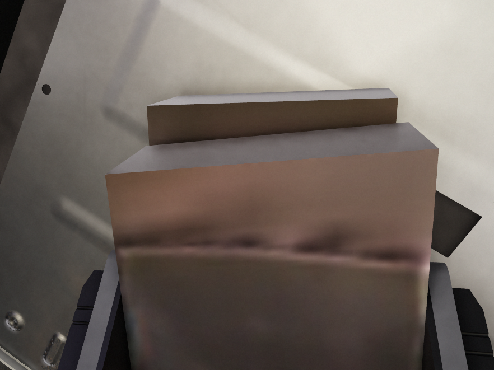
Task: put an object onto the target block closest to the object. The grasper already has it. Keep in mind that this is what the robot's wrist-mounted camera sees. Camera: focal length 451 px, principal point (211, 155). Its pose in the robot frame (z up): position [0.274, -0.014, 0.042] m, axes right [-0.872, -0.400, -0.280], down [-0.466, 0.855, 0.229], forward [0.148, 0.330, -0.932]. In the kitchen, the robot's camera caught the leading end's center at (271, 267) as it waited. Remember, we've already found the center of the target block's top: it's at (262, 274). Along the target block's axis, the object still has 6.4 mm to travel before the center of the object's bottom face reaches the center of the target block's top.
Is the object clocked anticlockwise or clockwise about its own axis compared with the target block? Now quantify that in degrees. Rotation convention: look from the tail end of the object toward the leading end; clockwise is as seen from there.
anticlockwise, 1°
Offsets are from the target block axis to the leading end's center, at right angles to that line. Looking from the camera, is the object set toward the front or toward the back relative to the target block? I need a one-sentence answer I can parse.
It is set toward the front.
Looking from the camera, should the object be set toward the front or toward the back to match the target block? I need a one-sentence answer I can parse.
It should be set toward the back.
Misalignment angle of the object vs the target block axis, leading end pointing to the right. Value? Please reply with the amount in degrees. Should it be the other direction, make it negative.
-5
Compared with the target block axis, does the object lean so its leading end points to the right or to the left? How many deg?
left, 5°
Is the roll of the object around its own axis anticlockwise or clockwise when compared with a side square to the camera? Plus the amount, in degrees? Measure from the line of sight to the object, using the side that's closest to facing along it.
anticlockwise, 9°
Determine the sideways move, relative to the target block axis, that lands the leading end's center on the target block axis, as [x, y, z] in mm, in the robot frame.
[0.9, 7.2, 0.0]
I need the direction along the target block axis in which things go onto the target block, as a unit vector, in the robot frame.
[0.00, 0.00, -1.00]
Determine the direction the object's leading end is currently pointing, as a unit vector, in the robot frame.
[0.08, 0.01, -1.00]
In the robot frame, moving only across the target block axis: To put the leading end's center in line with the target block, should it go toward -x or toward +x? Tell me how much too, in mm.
+x, 1 mm
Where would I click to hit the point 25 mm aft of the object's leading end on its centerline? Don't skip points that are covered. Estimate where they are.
(264, 314)
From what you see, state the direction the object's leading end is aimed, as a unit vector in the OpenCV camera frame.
[0.20, -0.25, 0.95]
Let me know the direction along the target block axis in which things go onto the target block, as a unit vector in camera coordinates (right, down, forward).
[0.28, -0.23, 0.93]
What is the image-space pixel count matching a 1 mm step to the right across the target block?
3.1
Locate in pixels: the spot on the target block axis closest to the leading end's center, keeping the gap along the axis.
(259, 283)
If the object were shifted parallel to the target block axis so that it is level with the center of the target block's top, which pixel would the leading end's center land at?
(274, 258)
